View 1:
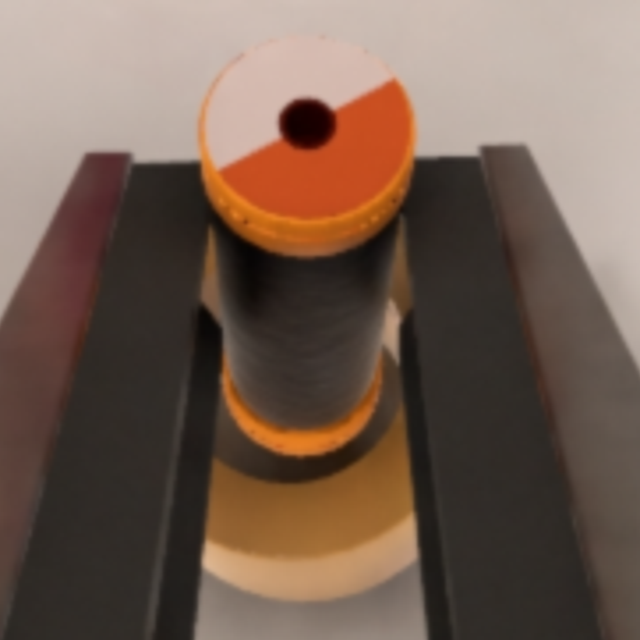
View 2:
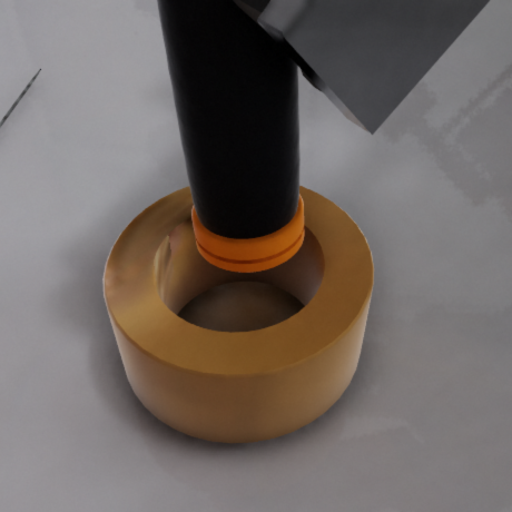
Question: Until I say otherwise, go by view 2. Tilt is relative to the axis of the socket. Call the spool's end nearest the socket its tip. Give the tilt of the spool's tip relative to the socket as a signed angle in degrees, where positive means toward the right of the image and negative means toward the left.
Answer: +4°
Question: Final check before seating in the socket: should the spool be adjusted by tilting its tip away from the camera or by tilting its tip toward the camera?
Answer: It should be adjusted by tilting its tip 4° away from the camera.
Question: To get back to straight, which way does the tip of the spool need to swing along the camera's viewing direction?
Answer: Away from the camera
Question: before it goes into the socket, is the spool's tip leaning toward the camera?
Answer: yes
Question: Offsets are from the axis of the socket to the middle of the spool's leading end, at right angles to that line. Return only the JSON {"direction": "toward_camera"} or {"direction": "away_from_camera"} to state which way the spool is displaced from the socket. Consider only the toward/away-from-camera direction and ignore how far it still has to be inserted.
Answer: {"direction": "away_from_camera"}
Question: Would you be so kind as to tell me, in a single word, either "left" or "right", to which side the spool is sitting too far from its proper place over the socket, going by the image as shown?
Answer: right
